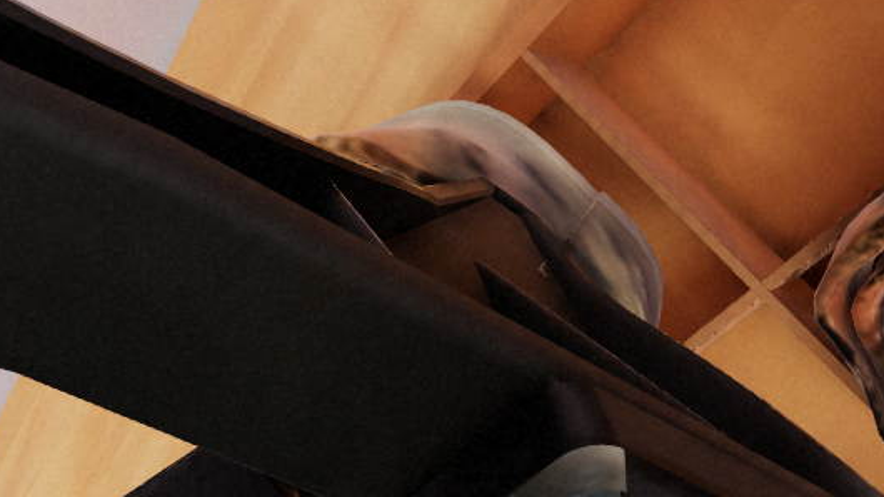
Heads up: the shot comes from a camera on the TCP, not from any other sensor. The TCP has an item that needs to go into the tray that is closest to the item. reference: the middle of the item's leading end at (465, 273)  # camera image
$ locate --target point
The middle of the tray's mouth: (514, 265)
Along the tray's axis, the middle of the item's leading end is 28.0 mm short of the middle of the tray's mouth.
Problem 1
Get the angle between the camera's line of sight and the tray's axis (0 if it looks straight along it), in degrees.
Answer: 24 deg

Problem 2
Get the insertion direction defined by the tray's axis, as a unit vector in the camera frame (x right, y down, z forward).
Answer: [0.62, 0.05, 0.78]

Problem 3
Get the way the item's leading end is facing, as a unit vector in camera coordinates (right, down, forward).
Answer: [0.45, -0.16, 0.88]

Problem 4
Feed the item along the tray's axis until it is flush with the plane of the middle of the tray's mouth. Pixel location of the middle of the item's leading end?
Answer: (513, 265)

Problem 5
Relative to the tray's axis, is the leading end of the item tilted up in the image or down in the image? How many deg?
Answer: up, 14 deg

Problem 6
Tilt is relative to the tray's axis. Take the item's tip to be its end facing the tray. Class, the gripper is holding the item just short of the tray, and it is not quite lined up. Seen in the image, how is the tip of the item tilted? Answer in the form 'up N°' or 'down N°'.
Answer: up 14°

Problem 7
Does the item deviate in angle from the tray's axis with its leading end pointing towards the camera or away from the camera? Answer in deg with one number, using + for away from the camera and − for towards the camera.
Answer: 8

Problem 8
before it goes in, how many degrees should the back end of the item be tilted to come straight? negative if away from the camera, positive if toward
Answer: -8°
